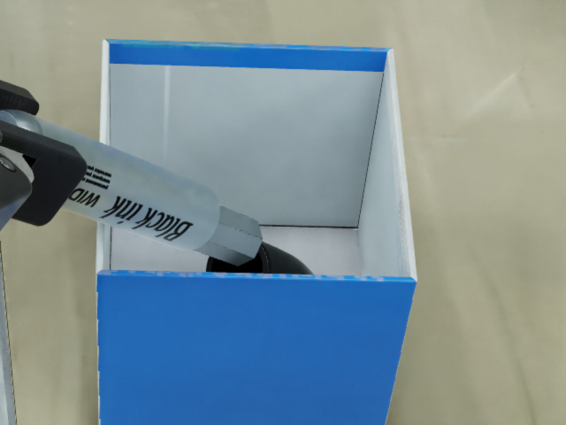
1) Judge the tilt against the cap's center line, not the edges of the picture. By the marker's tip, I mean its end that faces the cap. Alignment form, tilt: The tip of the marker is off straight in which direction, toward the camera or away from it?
The tip is off straight by 6° toward the camera.

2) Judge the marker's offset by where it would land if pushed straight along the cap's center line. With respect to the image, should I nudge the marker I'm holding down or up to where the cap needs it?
down

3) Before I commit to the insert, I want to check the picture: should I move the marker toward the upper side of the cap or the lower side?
Move it toward the lower side in the picture.

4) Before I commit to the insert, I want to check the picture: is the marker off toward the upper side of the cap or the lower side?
It's off toward the upper side in the picture.
